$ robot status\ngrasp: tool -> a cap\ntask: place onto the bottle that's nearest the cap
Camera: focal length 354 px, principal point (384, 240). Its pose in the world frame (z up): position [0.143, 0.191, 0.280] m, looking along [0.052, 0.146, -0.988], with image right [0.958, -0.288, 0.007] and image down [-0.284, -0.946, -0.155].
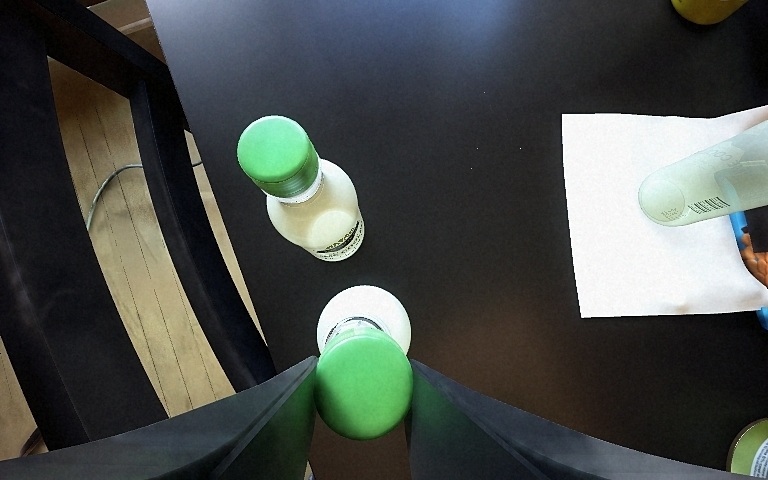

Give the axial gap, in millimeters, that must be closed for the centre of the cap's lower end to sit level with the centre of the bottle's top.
Can't tell exactly from nearly end-on: probably 6 to 19 mm. A side view would settle it.
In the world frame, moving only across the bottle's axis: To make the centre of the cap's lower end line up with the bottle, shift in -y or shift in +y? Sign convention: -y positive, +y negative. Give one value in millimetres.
-3.7
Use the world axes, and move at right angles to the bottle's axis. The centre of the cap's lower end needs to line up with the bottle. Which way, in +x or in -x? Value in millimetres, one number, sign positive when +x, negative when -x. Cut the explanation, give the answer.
-2.5
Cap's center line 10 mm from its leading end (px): (363, 380)
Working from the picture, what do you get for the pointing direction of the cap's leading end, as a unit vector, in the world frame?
[-0.08, 0.03, -1.00]
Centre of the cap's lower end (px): (362, 372)
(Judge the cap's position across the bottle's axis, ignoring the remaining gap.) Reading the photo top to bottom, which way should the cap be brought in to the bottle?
Toward the top
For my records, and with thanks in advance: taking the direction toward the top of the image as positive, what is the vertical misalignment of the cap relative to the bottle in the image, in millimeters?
-2.8 mm
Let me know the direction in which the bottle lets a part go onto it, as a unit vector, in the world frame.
[0.00, 0.00, -1.00]
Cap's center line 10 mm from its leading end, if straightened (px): (360, 380)
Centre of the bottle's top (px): (353, 355)
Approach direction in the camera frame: [-0.01, 0.15, 0.99]
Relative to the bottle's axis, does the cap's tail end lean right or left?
Right
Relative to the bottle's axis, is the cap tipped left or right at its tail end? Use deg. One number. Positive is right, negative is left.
5
